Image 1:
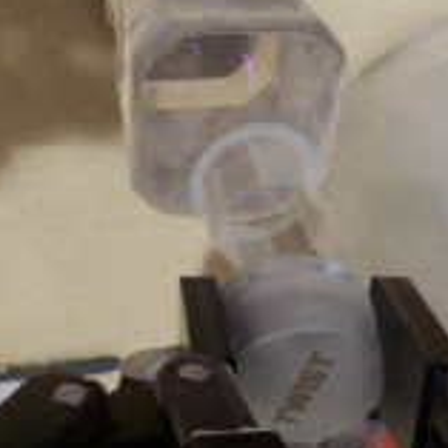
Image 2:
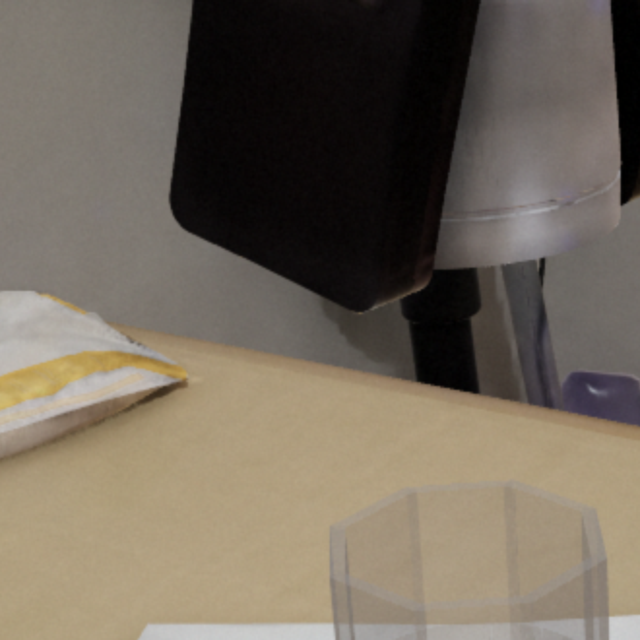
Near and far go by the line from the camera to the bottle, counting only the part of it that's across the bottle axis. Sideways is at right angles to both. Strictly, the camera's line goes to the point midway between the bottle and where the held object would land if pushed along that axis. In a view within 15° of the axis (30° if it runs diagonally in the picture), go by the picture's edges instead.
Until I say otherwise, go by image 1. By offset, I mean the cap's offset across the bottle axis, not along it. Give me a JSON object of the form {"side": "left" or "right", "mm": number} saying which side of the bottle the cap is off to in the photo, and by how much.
{"side": "left", "mm": 2.6}
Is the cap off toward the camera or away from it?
away
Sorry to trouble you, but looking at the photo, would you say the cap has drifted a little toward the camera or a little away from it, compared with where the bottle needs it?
away
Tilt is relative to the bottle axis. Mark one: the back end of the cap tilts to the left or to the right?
left
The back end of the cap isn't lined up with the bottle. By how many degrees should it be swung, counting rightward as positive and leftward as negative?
+5°
